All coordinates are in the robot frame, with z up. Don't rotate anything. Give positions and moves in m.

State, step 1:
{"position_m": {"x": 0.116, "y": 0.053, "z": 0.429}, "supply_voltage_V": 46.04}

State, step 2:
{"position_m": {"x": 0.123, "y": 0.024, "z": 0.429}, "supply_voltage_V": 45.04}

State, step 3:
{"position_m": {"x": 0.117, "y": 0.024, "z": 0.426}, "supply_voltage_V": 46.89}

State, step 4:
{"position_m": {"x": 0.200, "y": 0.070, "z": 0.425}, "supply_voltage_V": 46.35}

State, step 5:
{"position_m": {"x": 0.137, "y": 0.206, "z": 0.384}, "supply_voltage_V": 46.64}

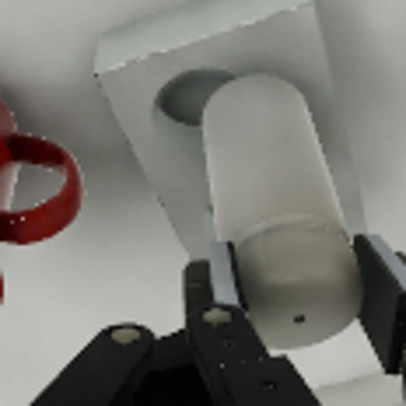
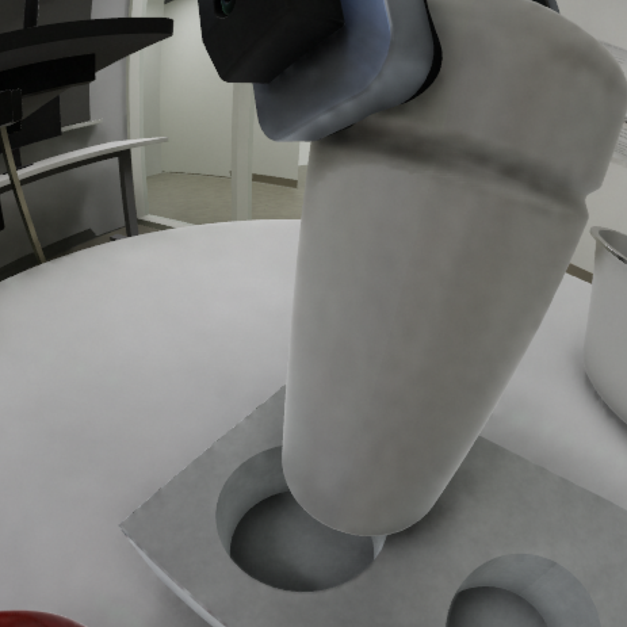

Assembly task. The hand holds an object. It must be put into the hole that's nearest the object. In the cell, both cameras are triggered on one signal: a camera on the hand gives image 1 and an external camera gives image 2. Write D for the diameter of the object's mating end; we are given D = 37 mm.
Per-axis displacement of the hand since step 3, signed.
{"x": 0.020, "y": 0.182, "z": -0.042}
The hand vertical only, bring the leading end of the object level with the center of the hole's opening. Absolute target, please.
{"x": 0.137, "y": 0.206, "z": 0.382}
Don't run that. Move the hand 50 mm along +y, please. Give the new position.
{"x": 0.137, "y": 0.256, "z": 0.384}
